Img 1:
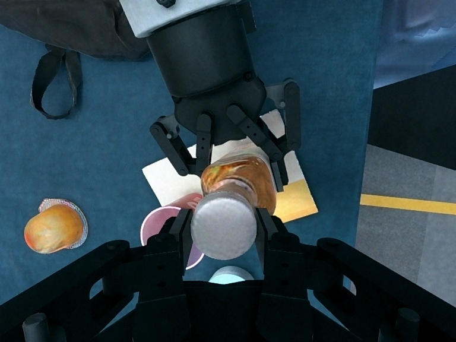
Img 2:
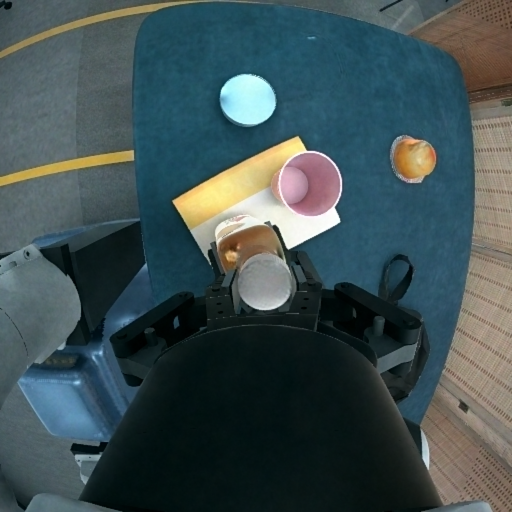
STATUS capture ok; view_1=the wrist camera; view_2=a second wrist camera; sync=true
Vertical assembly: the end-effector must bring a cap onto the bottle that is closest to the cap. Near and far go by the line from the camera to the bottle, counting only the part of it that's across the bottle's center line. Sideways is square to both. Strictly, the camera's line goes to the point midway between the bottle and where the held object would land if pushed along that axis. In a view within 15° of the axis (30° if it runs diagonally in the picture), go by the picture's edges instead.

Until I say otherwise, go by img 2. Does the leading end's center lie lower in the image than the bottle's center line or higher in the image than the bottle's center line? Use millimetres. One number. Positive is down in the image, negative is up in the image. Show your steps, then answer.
Leading end at [265, 277], bottle at [260, 270]
Gap along the axis ≈ 17.8 mm
Pushed straight on, it lands at [260, 270]
Its miss has a component of 0.0 px up in the image
Scale that way ≈ 1.16 px/mm
Offset = 0.0 / 1.16 = 0.0 mm
Answer: 0.0
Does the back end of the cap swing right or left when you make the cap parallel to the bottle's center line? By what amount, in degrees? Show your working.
Leading end at [265, 277]
10 mm back along its center line: [265, 282]
If it were straight, that would be at [268, 282]
The difference has a component of 2.9 px left
At about 1.36 px/mm, that's 2.9 / 1.36 = 2.1 mm
Its back end leans asin(2.1 / 10) = 12° that way, so its leading end points right
Answer: Right, 12 deg
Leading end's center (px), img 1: [223, 219]
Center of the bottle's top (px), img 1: [228, 209]
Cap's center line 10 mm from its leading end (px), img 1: [223, 225]
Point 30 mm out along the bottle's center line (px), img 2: [268, 283]
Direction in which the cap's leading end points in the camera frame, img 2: [0.03, -0.27, 0.96]
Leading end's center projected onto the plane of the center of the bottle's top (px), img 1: [229, 209]
